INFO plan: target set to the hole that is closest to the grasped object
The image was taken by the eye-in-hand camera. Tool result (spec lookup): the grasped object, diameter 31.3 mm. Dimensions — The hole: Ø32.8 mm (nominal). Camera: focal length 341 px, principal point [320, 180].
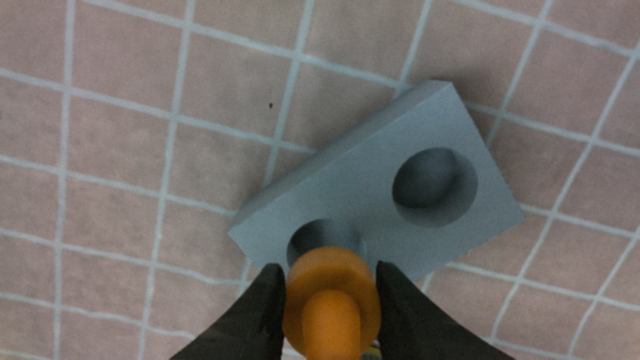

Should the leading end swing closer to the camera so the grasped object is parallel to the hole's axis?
Yes
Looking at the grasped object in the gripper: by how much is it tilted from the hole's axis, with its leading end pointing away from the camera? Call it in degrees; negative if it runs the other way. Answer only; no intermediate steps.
+13
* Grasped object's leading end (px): [329, 290]
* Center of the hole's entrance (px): [326, 255]
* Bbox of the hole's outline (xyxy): [286, 218, 366, 289]
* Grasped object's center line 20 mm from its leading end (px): [331, 318]
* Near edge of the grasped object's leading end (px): [327, 245]
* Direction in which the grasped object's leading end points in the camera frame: [0.00, -0.08, 1.00]
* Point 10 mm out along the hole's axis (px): [327, 268]
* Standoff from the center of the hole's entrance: 22.3 mm
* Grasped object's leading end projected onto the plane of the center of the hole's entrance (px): [327, 256]
